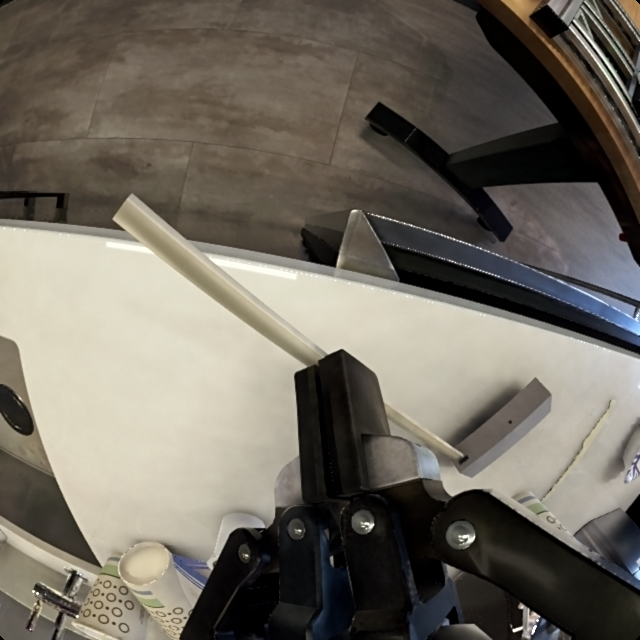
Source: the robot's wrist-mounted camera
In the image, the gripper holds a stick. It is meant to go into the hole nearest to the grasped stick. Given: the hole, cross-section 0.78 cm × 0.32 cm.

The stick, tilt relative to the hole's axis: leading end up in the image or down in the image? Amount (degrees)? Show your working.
Leading end at (458, 456)
50 mm back along its center line: (437, 442)
If it were straight, that would be at (436, 443)
The difference has a component of 0.7 px up in the image
At about 1.75 px/mm, that's 0.7 / 1.75 = 0.4 mm
Its rear end leans asin(0.4 / 50) = 0° that way
So: 0 degrees

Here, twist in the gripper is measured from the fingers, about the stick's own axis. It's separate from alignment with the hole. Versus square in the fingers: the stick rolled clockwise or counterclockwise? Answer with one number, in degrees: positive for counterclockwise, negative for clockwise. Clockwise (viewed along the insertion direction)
-2

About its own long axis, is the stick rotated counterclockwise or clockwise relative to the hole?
clockwise

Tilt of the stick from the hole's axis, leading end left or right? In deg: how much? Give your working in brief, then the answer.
Leading end at (458, 456)
50 mm back along its center line: (437, 442)
If it were straight, that would be at (436, 443)
The difference has a component of 0.9 px right
At about 1.79 px/mm, that's 0.9 / 1.79 = 0.5 mm
Its rear end leans asin(0.5 / 50) = 1° that way, so its leading end points left
So: left, 1 degree

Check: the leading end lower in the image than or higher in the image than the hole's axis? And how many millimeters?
higher, 2.9 mm

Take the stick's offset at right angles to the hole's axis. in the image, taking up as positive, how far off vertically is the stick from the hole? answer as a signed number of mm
+2.9 mm

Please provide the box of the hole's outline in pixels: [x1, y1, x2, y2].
[457, 454, 469, 465]

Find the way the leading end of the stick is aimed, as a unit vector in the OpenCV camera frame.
[0.60, 0.52, 0.61]

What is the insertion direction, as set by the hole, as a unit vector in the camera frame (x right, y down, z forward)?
[0.61, 0.51, 0.61]

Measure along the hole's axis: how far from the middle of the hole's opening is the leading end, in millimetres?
Can't tell exactly at this size: about 0 to 19 mm. A closer look would help.

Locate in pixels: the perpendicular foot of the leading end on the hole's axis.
(462, 459)

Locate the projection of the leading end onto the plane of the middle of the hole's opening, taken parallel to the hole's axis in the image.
(459, 457)

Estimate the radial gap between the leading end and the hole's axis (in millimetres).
3.8 mm
